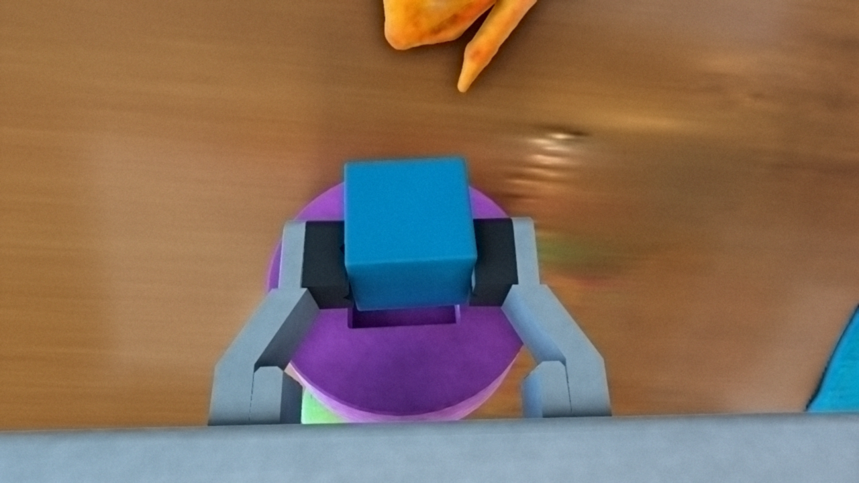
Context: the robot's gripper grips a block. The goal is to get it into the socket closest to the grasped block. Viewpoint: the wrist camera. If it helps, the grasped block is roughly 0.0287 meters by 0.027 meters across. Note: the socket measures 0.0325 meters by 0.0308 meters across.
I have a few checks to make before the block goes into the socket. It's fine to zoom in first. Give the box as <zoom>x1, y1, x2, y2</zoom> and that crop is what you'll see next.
<zoom>250, 130, 500, 380</zoom>
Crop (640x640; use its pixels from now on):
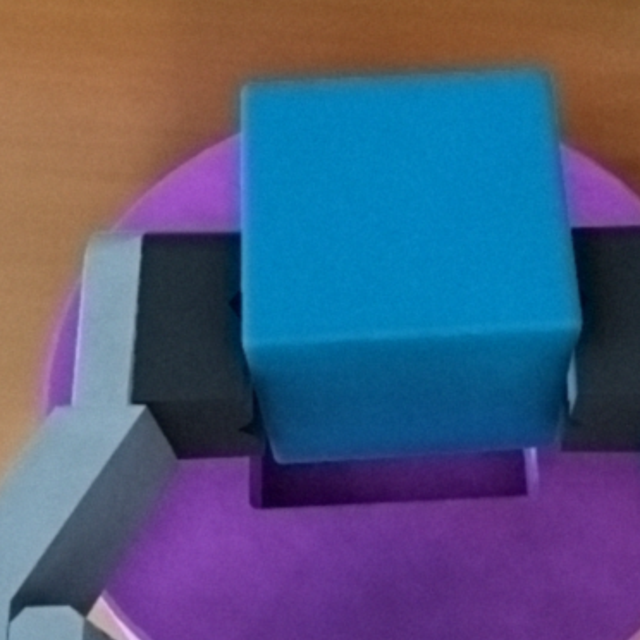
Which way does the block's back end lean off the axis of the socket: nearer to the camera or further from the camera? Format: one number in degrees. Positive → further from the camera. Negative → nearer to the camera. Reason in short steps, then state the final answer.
If it were straight, the block would be seen about 27° from end-on
It's seen about 26° from end-on
Its back end leans 27 - 26 = 1° nearer to the camera, so its leading end points further from the camera
So: -1
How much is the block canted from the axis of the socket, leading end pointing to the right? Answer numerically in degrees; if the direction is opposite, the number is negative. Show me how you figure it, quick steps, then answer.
Leading end at [408, 338]
20 mm back along its center line: [406, 245]
If it were straight, that would be at [407, 241]
The difference has a component of 1.5 px to the left
At about 10.71 px/mm, that's 1.5 / 10.71 = 0.1 mm
Its back end leans asin(0.1 / 20) = 0° that way
So: 0
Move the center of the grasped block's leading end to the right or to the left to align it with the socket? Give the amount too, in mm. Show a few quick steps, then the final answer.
Leading end at [408, 338], socket at [390, 377]
Gap along the axis ≈ 15.8 mm
Pushed straight in, it lands at [409, 399]
Its miss has a component of 19.1 px to the right
Scale that way ≈ 8.61 px/mm
Offset = 19.1 / 8.61 = 2.2 mm
So: Left, 2.2 mm
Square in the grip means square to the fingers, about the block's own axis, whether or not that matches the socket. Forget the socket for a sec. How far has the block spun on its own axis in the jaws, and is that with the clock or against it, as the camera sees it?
3 degrees against the clock
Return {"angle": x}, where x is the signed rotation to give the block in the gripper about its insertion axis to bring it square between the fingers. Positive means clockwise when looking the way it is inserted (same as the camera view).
{"angle": 3}
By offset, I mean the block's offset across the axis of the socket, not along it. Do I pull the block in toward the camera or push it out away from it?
Push it out away from the camera, 2.9 mm.
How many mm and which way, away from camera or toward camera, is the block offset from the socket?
2.9 mm toward the camera.
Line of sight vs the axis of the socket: 25°
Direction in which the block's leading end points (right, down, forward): [-0.02, 0.46, 0.89]
